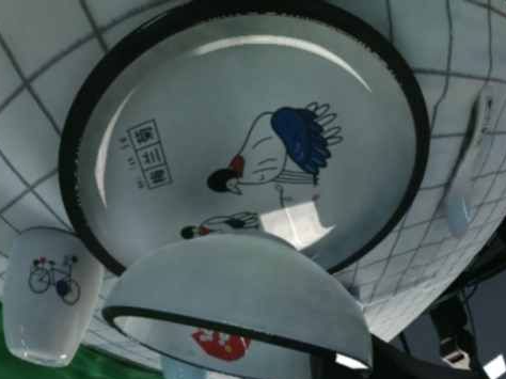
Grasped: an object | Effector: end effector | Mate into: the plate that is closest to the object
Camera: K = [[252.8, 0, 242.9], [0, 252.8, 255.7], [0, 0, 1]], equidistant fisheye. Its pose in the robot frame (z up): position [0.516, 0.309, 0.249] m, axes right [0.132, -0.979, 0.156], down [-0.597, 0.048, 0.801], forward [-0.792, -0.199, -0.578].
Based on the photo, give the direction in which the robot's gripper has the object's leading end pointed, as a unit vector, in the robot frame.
[0.09, -0.36, -0.93]
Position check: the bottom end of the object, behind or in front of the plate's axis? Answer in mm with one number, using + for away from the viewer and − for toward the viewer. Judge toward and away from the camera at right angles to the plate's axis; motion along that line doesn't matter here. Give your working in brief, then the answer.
Leading end at (254, 260), plate at (259, 215)
Gap along the axis ≈ 13.3 mm
Pushed straight in, it lands at (250, 239)
Its miss has a component of 21.1 px away from the viewer
Scale that way ≈ 1.29 px/mm
Offset = 21.1 / 1.29 = 16.4 mm
=> 16.4
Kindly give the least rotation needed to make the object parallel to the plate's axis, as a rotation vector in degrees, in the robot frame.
[21, 5, 0]
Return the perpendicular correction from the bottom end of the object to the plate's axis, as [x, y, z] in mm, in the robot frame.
[17.9, -1.8, 0.0]
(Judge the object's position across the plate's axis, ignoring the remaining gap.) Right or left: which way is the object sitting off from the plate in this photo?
left
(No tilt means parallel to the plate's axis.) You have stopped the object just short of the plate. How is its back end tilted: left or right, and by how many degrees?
Left, 22°
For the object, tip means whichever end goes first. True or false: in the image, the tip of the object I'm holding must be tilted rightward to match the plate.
False
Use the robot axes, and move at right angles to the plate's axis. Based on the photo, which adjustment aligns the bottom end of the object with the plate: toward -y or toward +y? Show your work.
Move to the right ≈ 7.5 mm, along [0.33, -0.95, 0.00]
Move away from the viewer ≈ -16.3 mm, along [-0.95, -0.33, 0.00]
y: 7.5 × -0.95 + -16.3 × -0.33 = -1.7 mm
=> -y
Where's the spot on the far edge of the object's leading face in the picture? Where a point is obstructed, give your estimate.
(261, 284)
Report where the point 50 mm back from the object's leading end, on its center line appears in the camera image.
(231, 358)
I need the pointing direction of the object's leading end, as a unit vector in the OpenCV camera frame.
[0.22, -0.82, 0.53]
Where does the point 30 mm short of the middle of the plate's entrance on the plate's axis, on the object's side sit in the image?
(273, 267)
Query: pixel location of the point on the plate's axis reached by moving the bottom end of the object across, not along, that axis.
(265, 236)
